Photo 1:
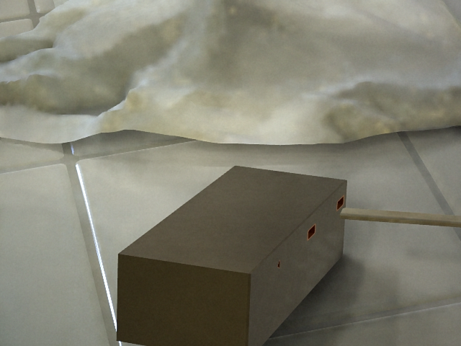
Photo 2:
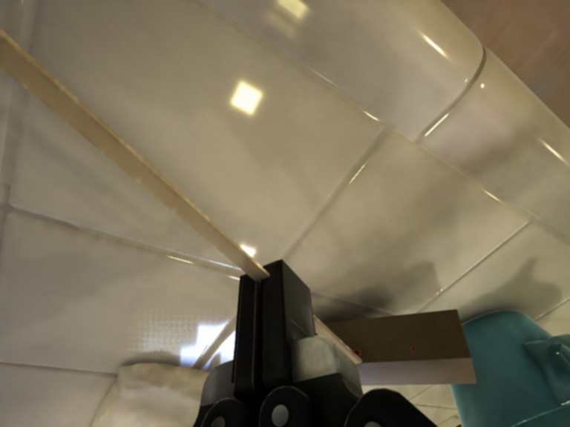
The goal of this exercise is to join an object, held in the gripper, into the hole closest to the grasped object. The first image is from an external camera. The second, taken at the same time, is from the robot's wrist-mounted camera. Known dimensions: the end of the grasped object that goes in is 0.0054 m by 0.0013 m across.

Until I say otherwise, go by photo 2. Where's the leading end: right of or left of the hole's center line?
Right

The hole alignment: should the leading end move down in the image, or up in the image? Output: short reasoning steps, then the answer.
Leading end at (357, 362), hole at (353, 353)
Gap along the axis ≈ 9.6 mm
Pushed straight in, it lands at (363, 369)
Its miss has a component of 17.8 px down in the image
Scale that way ≈ 2.01 px/mm
Offset = 17.8 / 2.01 = 8.9 mm
So: Up

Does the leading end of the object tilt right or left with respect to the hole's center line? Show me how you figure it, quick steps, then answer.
Leading end at (357, 362)
50 mm back along its center line: (312, 322)
If it were straight, that would be at (318, 315)
The difference has a component of 6.7 px left
At about 2.45 px/mm, that's 6.7 / 2.45 = 2.7 mm
Its rear end leans asin(2.7 / 50) = 3° that way, so its leading end points right
So: Right

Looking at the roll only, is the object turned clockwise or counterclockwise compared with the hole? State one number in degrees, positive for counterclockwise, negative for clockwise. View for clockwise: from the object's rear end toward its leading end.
8

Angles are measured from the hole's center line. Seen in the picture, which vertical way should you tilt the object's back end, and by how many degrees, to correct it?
Up, 3°

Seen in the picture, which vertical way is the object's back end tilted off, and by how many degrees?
Down, 3°
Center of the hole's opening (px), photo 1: (311, 232)
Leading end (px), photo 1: (341, 213)
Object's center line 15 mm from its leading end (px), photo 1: (395, 216)
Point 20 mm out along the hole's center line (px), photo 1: (380, 241)
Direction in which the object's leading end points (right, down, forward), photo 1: [-0.96, -0.06, 0.28]
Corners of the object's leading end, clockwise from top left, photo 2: (352, 362), (362, 359), (362, 362), (352, 364)
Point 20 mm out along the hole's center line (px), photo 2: (340, 337)
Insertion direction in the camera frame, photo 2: [0.45, 0.66, 0.60]
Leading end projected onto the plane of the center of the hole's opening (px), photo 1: (307, 208)

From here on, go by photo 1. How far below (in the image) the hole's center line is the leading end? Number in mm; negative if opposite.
-6.3

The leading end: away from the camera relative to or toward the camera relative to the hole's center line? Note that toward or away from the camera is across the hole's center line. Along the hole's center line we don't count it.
Toward

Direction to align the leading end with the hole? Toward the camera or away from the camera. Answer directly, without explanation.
Away
